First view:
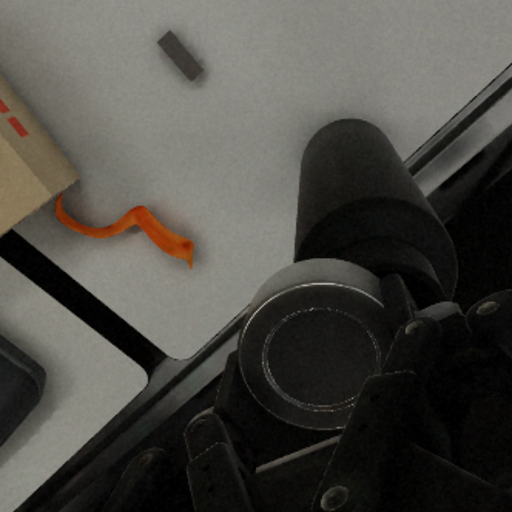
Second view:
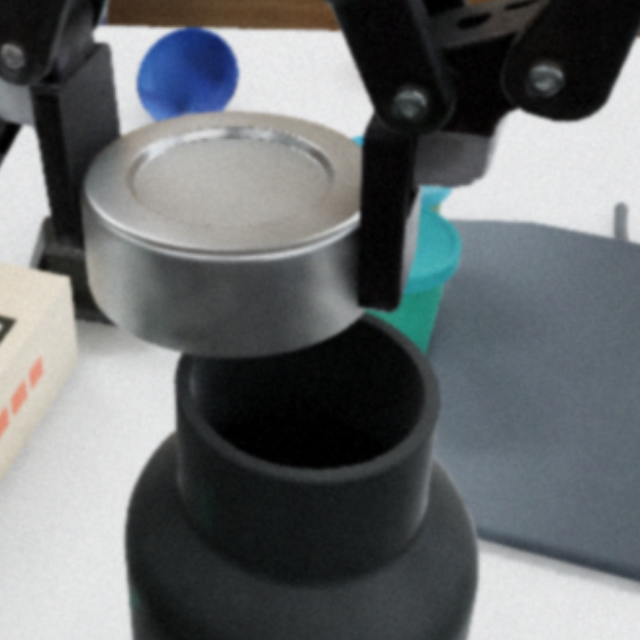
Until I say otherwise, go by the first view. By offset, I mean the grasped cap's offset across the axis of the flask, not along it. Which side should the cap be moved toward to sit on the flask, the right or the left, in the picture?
right
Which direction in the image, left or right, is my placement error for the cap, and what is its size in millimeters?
Left, 22.7 mm
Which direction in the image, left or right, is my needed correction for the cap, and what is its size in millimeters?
Right, 22.7 mm
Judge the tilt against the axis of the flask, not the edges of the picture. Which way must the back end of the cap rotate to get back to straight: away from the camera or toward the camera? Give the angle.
Away from the camera, 2°
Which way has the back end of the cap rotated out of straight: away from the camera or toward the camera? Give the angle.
Toward the camera, 2°
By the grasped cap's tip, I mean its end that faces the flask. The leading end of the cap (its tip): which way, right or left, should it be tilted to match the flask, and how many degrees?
Left, 3°
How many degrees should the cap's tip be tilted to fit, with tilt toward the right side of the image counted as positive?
-3°
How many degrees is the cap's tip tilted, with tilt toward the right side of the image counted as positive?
3°
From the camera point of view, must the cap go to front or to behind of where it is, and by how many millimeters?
To behind, 5.9 mm
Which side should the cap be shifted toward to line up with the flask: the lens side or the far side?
the far side
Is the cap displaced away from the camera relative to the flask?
No
